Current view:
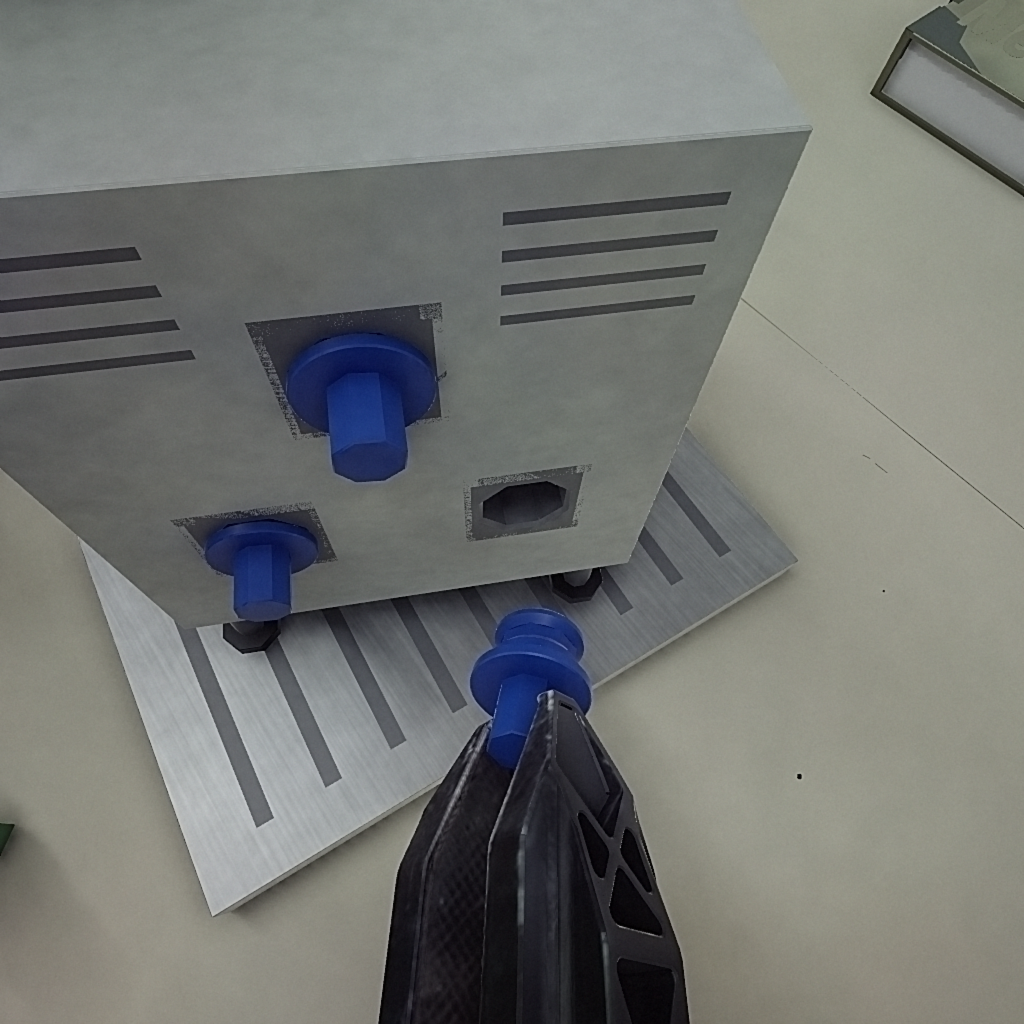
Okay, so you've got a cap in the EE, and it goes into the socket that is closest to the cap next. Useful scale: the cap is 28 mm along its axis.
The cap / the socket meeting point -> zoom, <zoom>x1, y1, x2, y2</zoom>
<zoom>260, 410, 740, 890</zoom>
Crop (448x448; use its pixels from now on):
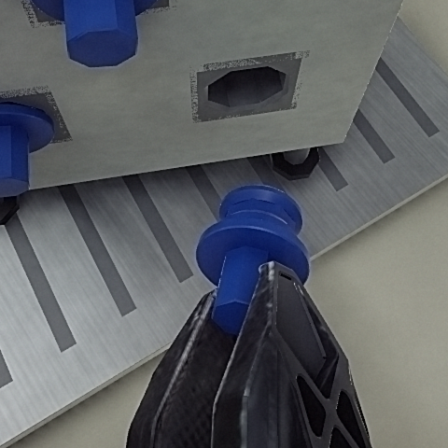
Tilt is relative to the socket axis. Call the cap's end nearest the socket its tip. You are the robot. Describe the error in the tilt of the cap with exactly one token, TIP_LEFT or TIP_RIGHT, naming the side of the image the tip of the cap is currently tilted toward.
TIP_RIGHT
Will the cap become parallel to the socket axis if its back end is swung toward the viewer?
no
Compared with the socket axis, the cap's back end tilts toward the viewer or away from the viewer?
toward
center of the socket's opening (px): (246, 90)
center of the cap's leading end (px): (262, 208)
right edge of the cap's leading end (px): (301, 208)
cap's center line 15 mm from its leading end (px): (252, 263)
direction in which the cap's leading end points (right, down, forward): [0.17, -0.61, 0.78]
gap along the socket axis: 0.0296 m
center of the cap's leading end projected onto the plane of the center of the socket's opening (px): (238, 90)
